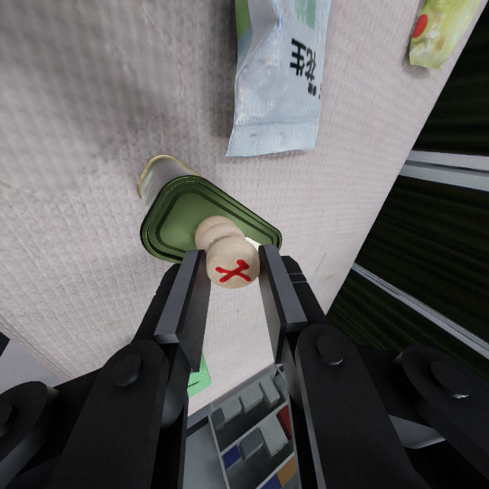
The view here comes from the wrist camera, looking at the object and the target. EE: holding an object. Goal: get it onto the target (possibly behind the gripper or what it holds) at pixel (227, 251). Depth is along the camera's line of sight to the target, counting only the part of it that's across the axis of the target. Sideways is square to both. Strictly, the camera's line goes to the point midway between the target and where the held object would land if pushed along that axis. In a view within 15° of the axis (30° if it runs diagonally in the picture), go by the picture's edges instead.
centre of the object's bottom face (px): x=233, y=257
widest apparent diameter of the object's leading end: 50 px
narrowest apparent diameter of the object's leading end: 39 px
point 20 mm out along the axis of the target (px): x=246, y=276
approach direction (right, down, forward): [-0.48, -0.50, 0.73]
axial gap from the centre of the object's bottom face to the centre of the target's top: 5.6 mm
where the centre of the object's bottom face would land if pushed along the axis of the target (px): x=228, y=250
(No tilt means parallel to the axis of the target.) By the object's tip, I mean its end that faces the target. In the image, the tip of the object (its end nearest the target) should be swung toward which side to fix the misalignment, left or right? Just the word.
left
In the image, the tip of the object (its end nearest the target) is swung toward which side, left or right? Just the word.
right
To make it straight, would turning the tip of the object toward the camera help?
Yes
